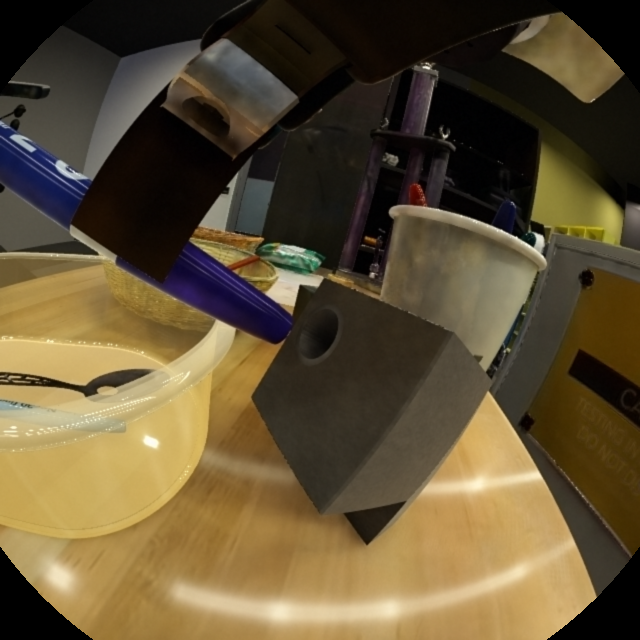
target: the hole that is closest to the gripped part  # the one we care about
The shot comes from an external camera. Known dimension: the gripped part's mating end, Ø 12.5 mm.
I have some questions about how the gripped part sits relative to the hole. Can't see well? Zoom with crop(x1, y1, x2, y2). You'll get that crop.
crop(100, 200, 380, 480)
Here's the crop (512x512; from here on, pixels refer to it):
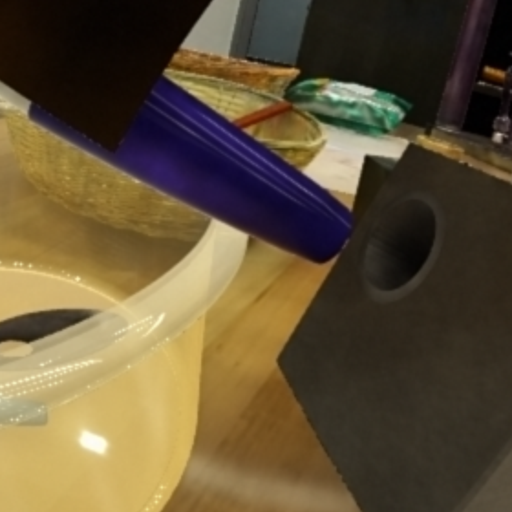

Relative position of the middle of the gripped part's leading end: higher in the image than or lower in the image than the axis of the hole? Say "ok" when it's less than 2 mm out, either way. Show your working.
Leading end at (330, 234), hole at (398, 244)
Gap along the axis ≈ 11.5 mm
Pushed straight in, it lands at (386, 263)
Its miss has a component of 22.7 px toward the bottom of the picture
Scale that way ≈ 6.31 px/mm
Offset = 22.7 / 6.31 = 3.6 mm
Answer: Lower

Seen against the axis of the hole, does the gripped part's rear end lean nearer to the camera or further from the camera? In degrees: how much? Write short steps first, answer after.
If it were straight, the gripped part would be seen about 61° from end-on
It's seen about 59° from end-on
Its rear end leans 61 - 59 = 2° nearer to the camera, so its leading end points further from the camera
Answer: Nearer, 2 deg

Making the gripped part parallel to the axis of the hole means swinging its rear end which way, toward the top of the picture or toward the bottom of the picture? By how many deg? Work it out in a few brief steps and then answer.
Leading end at (330, 234)
20 mm back along its center line: (214, 167)
If it were straight, that would be at (210, 171)
The difference has a component of 5.4 px toward the top of the picture
At about 7.86 px/mm, that's 5.4 / 7.86 = 0.7 mm
Its rear end leans asin(0.7 / 20) = 2° that way, so its leading end points toward the bottom of the picture
Answer: Down, 2 deg
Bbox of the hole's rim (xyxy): [364, 199, 436, 291]
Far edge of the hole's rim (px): (373, 231)
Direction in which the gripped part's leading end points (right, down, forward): [0.66, 0.44, 0.61]
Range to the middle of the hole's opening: 7.8 cm
